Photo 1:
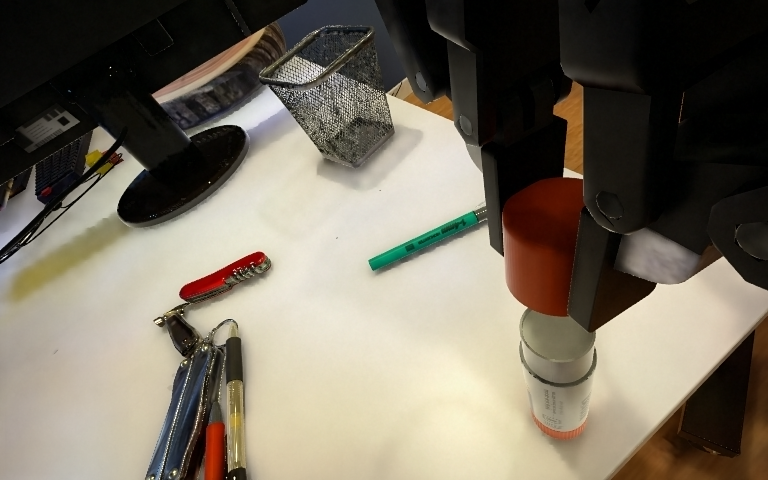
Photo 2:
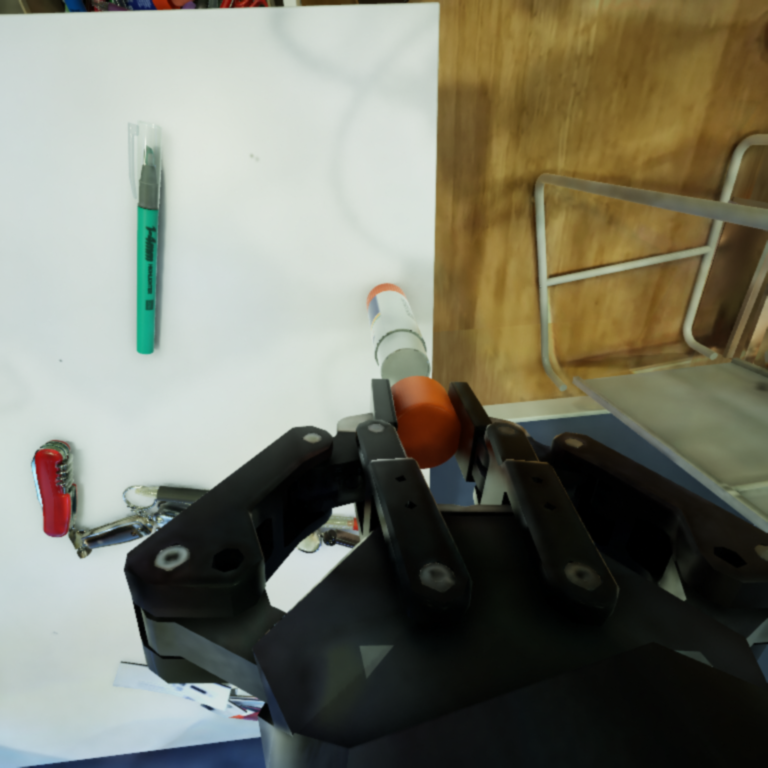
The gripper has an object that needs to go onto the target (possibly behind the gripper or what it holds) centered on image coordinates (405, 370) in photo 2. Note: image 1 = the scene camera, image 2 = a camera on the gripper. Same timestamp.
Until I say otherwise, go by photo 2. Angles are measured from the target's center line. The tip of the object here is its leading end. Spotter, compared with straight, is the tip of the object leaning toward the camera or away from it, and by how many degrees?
Away from the camera, 7°
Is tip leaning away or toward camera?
away
